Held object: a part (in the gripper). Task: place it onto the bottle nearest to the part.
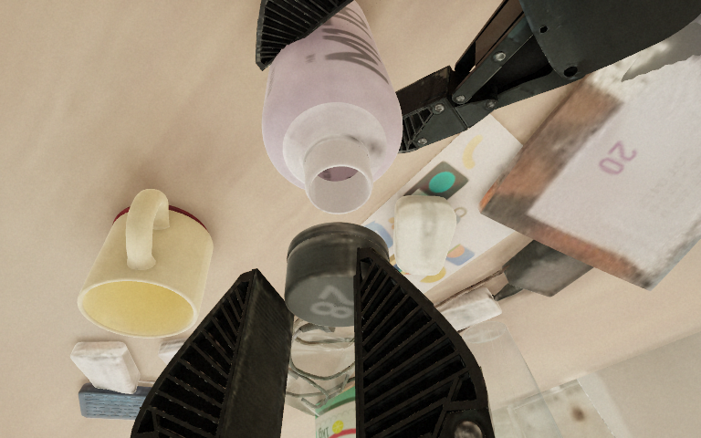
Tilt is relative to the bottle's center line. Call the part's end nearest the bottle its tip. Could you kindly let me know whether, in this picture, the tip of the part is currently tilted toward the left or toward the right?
The tip is tilted toward the right.

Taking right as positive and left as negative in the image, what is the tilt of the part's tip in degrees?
5.0°

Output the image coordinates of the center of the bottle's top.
(339, 190)

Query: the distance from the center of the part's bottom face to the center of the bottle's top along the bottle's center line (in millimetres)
31.0

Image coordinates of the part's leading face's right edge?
(388, 252)

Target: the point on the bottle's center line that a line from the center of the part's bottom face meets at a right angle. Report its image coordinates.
(346, 254)

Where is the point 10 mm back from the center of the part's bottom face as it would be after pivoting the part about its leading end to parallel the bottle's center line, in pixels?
(340, 280)

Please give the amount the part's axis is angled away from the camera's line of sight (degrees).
53.0

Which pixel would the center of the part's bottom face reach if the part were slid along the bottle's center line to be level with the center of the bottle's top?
(332, 190)

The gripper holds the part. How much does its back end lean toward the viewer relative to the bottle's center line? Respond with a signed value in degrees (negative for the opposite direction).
-3.6

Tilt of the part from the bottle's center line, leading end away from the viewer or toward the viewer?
toward

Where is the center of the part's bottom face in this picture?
(338, 254)

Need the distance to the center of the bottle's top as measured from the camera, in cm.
13.7 cm

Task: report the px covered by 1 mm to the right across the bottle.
2.7

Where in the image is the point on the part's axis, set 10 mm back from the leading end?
(338, 282)
